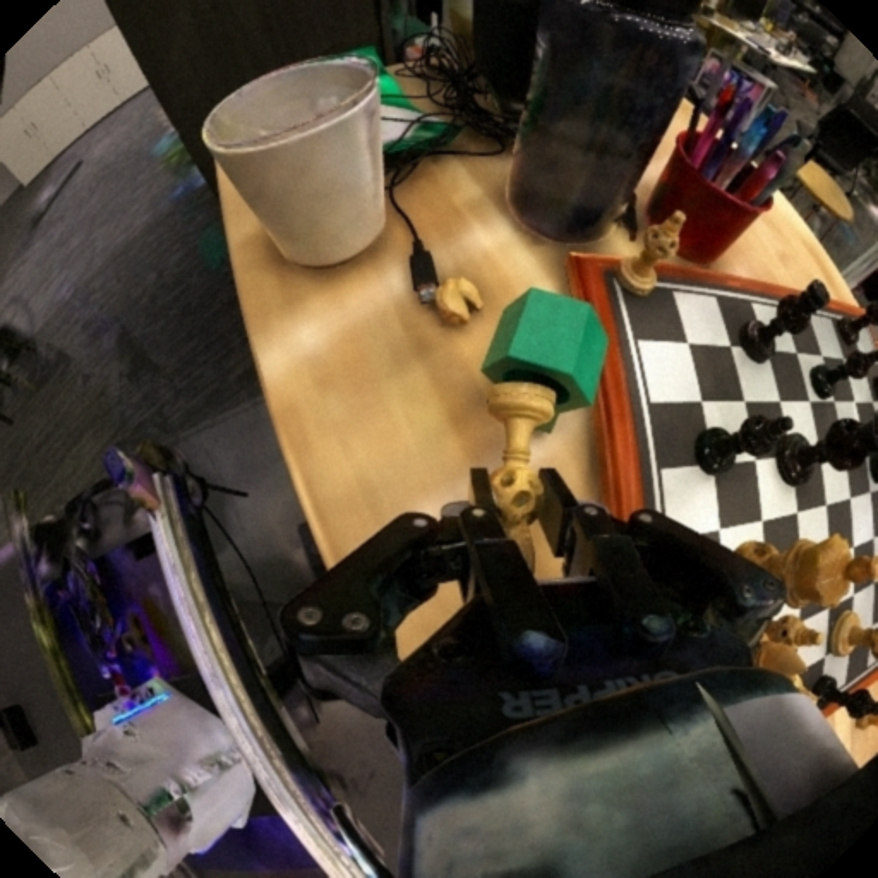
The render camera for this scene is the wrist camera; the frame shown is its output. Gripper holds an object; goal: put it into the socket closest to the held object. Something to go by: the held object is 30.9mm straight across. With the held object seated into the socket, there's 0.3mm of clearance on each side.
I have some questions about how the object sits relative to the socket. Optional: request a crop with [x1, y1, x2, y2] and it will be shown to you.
[370, 340, 630, 600]
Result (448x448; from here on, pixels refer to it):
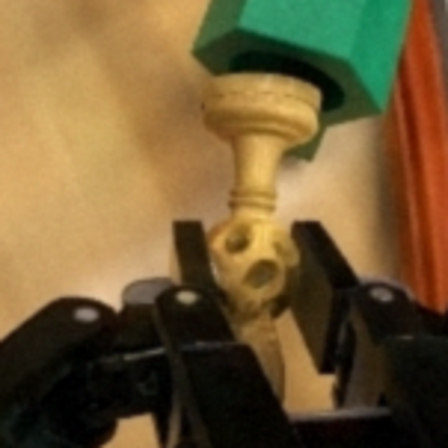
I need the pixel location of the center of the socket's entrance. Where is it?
(286, 83)
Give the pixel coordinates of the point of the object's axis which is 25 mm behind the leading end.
(254, 190)
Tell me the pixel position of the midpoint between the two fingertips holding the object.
(241, 252)
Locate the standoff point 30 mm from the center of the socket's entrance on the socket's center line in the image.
(249, 190)
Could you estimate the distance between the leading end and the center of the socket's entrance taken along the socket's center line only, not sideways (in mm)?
5.1
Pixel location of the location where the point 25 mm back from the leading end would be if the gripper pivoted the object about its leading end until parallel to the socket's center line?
(228, 184)
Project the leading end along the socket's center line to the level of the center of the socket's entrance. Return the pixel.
(266, 77)
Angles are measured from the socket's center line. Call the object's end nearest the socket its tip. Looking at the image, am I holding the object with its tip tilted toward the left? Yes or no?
Yes
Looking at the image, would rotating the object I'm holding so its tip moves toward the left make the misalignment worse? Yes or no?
Yes
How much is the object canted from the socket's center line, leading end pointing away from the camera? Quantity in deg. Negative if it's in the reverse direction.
-2
